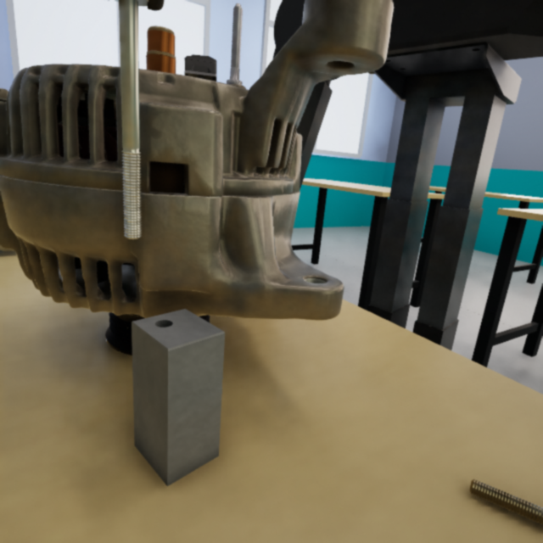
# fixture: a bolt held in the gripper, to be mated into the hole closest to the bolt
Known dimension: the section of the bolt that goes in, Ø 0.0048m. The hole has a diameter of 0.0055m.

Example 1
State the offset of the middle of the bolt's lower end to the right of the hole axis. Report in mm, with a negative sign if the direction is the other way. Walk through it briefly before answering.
Bottom at (132, 237), hole at (163, 323)
Gap along the axis ≈ 27.1 mm
Pushed straight in, it lands at (134, 322)
Its miss has a component of 29.1 px to the left
Scale that way ≈ 3.35 px/mm
Offset = 29.1 / 3.35 = 8.7 mm
Answer: -8.7
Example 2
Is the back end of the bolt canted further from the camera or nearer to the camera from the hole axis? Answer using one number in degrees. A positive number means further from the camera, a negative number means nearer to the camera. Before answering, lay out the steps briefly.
If it were straight, the bolt would be seen about 78° from end-on
It's seen about 72° from end-on
Its back end leans 78 - 72 = 6° nearer to the camera, so its bottom points further from the camera
Answer: -6
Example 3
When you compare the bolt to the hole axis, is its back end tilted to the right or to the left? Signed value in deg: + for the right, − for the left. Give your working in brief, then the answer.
Bottom at (132, 237)
50 mm back along its center line: (129, 41)
If it were straight, that would be at (128, 45)
The difference has a component of 1.6 px to the right
At about 4.35 px/mm, that's 1.6 / 4.35 = 0.4 mm
Its back end leans asin(0.4 / 50) = 0° that way
Answer: 0
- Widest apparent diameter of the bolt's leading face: 17 px
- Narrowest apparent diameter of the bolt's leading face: 5 px
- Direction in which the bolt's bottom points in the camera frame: [-0.12, 0.92, 0.38]
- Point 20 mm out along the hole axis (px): (164, 262)
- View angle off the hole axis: 66°
